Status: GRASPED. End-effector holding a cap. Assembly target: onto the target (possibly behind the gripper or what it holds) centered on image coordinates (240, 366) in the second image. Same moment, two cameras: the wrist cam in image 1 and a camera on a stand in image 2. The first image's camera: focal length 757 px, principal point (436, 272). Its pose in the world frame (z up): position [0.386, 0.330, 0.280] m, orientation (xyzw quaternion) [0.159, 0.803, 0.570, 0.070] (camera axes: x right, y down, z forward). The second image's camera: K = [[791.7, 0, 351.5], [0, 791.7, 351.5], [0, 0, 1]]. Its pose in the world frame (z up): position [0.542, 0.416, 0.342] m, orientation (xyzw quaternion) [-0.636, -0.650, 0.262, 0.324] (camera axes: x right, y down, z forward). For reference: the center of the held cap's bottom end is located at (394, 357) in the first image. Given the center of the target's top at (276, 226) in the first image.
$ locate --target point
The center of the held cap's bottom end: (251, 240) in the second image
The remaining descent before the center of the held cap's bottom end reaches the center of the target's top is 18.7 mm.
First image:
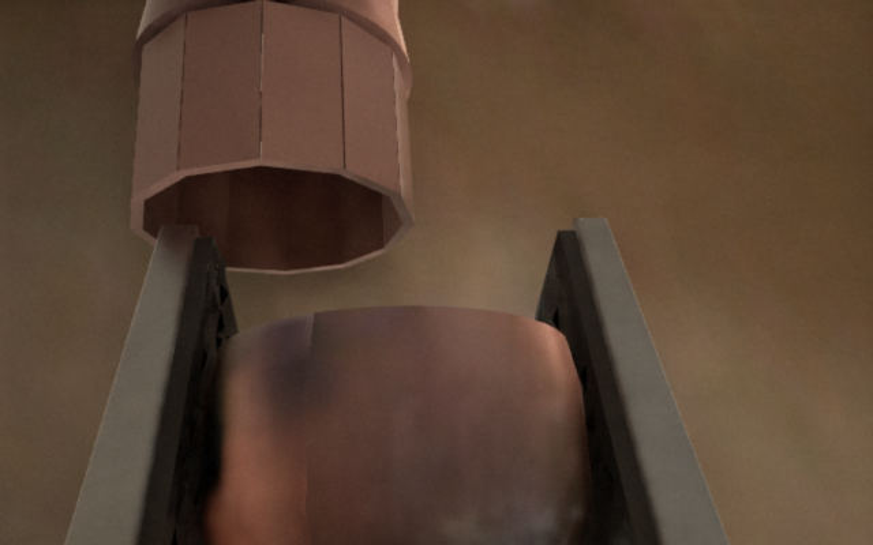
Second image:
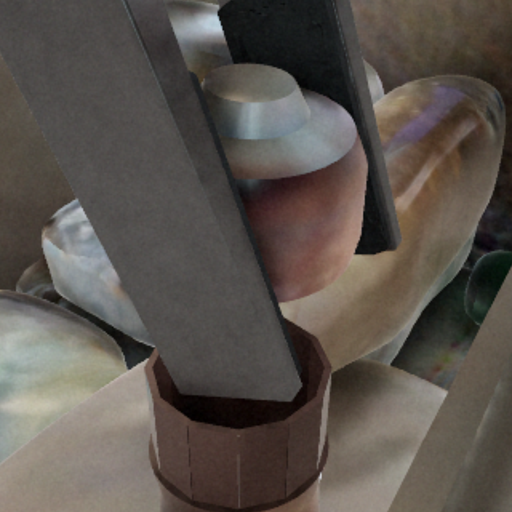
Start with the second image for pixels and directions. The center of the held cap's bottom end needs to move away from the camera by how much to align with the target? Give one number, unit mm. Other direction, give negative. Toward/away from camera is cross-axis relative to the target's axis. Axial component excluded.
-14.5
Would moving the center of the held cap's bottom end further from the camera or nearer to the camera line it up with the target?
nearer
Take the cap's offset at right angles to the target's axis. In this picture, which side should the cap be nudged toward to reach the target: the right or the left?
It should be nudged toward the left.
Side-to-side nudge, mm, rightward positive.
-2.2 mm
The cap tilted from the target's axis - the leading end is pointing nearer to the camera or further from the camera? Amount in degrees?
1° further
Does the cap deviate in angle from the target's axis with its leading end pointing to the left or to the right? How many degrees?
1° right
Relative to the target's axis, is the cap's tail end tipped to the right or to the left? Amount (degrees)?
1° left
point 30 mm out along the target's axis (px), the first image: (275, 473)
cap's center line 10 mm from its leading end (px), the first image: (396, 448)
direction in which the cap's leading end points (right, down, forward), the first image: [-0.04, -0.94, 0.34]
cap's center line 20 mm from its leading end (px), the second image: (250, 141)
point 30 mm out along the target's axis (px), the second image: (239, 230)
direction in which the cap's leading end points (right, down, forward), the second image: [-0.08, 0.74, 0.67]
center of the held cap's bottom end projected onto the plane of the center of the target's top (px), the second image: (251, 318)
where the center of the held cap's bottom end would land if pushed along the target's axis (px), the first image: (387, 206)
